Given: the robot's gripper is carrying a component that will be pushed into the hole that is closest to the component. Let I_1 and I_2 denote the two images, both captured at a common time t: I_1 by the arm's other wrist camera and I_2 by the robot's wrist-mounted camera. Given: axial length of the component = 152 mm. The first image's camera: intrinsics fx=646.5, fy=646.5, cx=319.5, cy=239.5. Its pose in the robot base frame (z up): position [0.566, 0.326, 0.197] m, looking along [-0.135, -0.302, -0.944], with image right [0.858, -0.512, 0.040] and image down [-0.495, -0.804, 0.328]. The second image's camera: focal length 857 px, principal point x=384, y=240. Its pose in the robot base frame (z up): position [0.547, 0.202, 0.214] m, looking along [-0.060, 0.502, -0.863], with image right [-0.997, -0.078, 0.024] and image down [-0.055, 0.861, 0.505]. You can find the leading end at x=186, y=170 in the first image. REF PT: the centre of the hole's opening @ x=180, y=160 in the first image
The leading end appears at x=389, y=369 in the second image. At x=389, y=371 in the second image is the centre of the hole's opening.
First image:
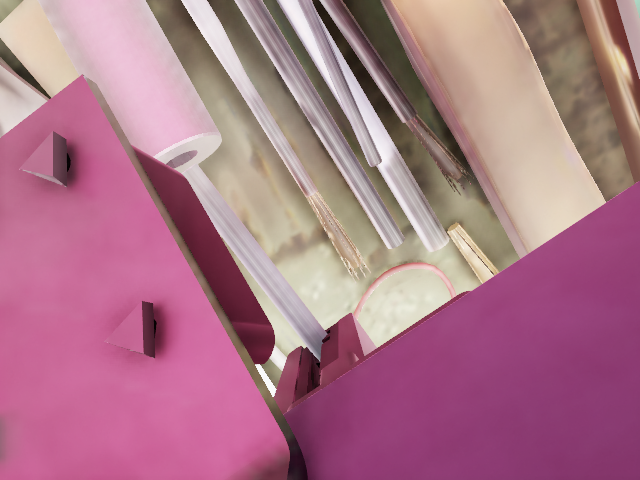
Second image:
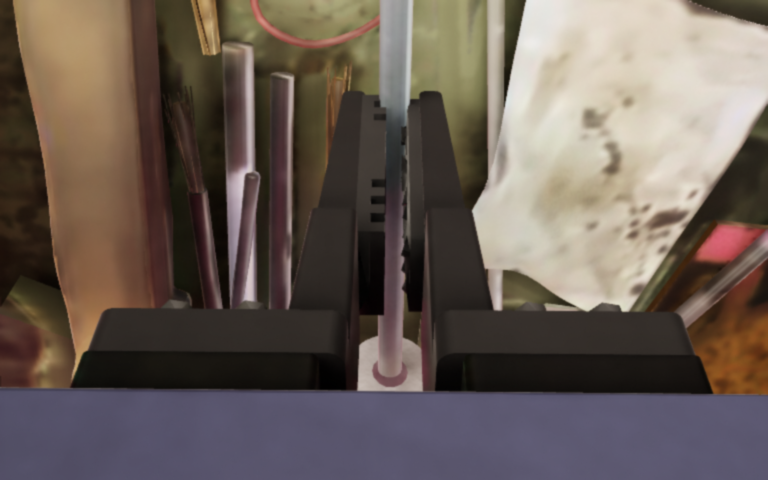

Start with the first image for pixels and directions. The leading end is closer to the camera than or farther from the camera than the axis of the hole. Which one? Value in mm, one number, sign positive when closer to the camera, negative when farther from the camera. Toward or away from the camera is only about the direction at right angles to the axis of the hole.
1.0
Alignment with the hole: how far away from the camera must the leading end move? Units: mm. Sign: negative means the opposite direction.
1.0
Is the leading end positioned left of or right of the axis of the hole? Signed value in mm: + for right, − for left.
0.0
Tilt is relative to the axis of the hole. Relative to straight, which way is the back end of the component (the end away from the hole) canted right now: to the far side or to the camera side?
Far side
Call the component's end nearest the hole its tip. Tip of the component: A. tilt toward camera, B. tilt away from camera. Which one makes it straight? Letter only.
B
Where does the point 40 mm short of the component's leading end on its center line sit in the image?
x=309, y=327
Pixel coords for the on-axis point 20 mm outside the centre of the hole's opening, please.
x=231, y=251
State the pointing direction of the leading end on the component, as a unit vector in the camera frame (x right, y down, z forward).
[-0.58, -0.78, -0.26]
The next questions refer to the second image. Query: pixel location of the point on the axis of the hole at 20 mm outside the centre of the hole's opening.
x=399, y=318
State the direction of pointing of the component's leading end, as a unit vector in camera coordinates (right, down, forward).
[0.00, 0.84, 0.54]
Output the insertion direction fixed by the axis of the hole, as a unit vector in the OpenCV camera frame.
[-0.08, 0.62, 0.78]
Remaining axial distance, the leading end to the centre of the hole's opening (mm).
2.5 mm
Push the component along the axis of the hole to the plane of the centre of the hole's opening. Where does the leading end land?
x=388, y=375
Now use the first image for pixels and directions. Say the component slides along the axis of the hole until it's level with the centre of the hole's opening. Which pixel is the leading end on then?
x=179, y=159
